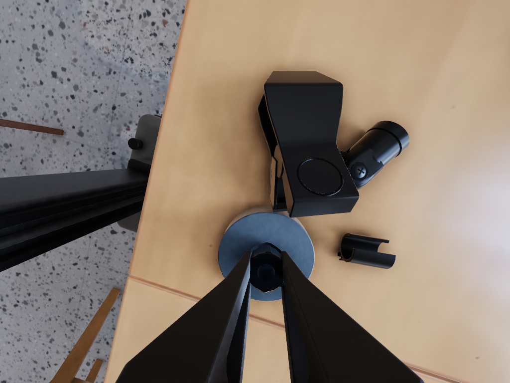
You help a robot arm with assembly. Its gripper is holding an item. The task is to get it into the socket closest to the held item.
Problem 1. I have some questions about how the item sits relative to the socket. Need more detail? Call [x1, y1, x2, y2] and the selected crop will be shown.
[220, 210, 320, 310]
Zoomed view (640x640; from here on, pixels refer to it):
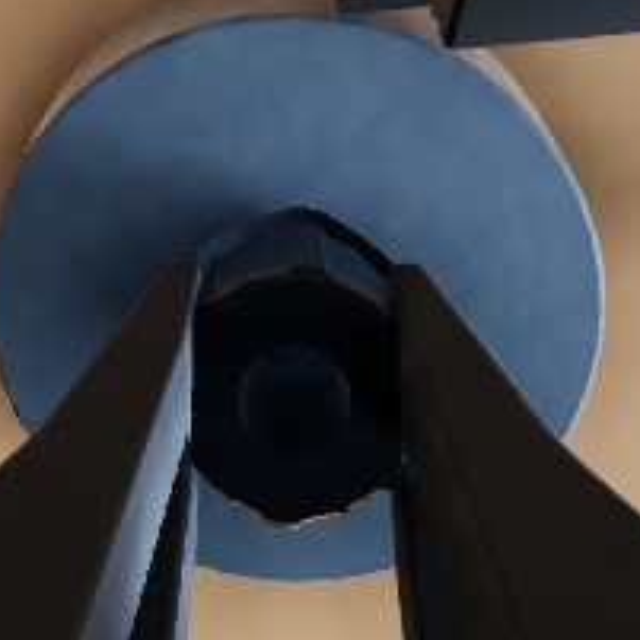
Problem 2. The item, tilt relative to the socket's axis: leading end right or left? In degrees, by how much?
Right, 0.4 degrees
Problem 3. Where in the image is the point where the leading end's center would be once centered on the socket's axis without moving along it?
(293, 349)
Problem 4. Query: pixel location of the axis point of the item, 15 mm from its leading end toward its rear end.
(294, 397)
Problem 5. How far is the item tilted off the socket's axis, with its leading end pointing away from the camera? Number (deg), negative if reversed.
+10.6
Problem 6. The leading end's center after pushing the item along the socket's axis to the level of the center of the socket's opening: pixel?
(293, 295)
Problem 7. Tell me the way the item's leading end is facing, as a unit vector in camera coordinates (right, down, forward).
[0.06, 0.01, 1.00]
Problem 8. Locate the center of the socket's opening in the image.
(292, 312)
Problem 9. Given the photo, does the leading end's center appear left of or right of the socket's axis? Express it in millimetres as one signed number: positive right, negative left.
+0.1
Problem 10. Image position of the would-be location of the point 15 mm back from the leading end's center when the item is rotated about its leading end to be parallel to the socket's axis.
(296, 428)
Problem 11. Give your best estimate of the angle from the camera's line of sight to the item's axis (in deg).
20.0 degrees
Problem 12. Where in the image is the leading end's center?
(294, 331)
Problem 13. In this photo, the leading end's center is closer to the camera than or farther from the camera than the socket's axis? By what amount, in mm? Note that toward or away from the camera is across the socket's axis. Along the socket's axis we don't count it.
Closer, 1.9 mm
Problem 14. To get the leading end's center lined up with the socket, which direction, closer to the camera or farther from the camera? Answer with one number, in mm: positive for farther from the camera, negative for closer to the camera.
+1.9
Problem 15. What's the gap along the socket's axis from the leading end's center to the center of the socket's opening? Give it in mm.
6.7 mm
